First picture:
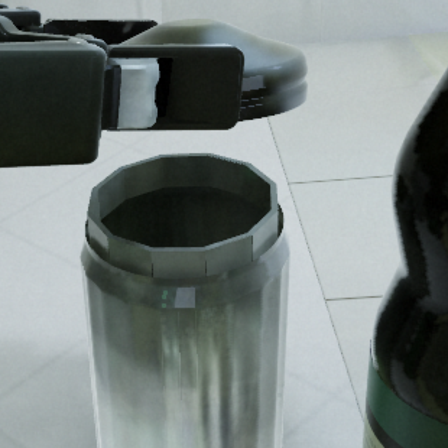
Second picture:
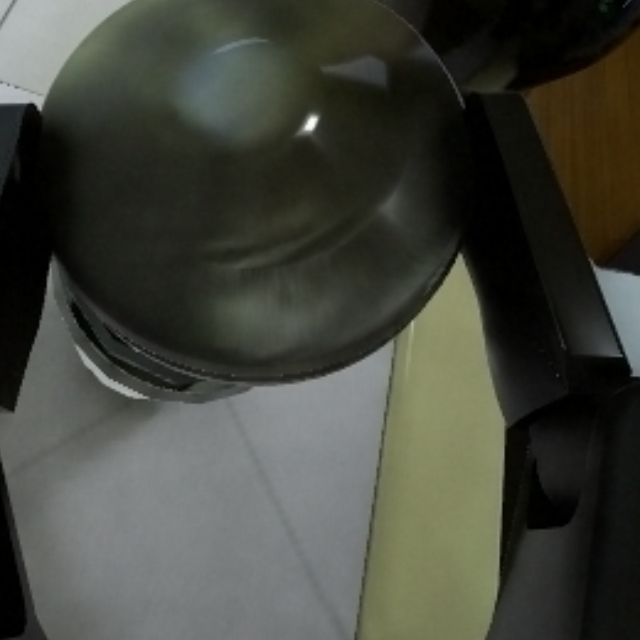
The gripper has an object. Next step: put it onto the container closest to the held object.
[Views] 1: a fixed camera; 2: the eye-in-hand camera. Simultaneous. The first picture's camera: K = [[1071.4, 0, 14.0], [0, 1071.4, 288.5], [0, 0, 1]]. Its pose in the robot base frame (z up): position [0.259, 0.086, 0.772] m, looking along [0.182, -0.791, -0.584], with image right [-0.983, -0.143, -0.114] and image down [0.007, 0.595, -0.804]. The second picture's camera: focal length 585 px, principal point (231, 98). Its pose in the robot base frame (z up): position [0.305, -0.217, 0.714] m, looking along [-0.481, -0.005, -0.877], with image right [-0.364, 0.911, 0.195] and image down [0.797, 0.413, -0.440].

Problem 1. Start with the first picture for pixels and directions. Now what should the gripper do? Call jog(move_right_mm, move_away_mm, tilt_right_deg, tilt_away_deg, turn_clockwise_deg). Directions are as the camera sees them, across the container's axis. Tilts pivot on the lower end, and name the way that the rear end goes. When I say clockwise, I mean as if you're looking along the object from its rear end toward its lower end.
jog(-3.3, 1.3, -1, -15, 0)
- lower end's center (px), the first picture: (190, 100)
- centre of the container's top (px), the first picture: (181, 198)
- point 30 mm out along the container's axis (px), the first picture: (179, 113)
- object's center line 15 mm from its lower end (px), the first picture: (189, 49)
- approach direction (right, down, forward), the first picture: [0.11, 0.80, 0.58]
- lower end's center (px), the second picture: (251, 163)
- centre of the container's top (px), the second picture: (205, 228)
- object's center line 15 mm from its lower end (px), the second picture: (250, 118)
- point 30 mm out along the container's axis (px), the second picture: (232, 186)
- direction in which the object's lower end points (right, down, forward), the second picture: [0.05, 0.54, 0.84]
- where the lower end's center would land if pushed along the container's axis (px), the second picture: (216, 217)
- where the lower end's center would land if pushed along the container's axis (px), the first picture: (192, 199)
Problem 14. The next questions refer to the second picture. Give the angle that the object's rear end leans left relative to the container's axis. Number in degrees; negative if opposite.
13.8
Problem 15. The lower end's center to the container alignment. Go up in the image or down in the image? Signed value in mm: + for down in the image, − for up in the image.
2.6
